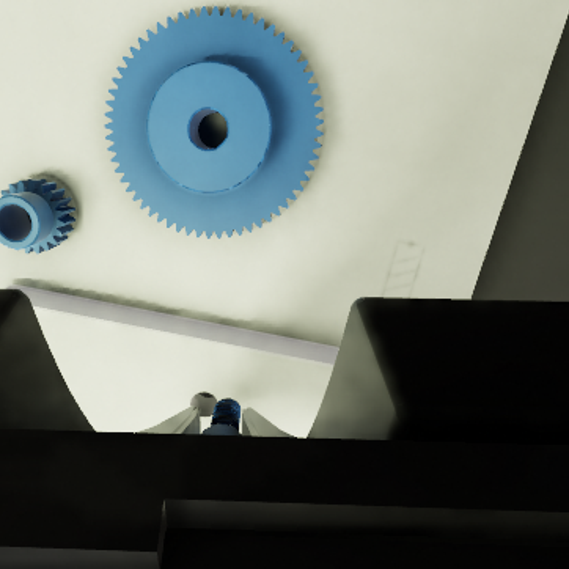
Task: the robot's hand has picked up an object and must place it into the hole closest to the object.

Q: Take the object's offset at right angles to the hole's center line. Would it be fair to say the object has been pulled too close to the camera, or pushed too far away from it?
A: pulled
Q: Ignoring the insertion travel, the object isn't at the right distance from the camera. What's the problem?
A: It's too close to the camera.
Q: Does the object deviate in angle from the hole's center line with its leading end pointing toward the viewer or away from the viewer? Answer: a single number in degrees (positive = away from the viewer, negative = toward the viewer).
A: 0
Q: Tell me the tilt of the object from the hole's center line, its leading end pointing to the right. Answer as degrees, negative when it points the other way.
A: 1
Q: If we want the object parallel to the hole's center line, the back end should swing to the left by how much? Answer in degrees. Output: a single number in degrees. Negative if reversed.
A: -1
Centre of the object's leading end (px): (227, 409)
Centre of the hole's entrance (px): (204, 404)
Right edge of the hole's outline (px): (217, 407)
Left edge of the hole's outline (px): (190, 402)
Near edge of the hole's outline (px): (206, 392)
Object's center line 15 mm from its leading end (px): (223, 434)
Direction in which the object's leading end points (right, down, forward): [0.10, -0.29, 0.95]
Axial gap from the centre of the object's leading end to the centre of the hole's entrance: 8.7 mm
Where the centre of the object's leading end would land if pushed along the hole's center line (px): (229, 396)
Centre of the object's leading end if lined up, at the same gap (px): (201, 418)
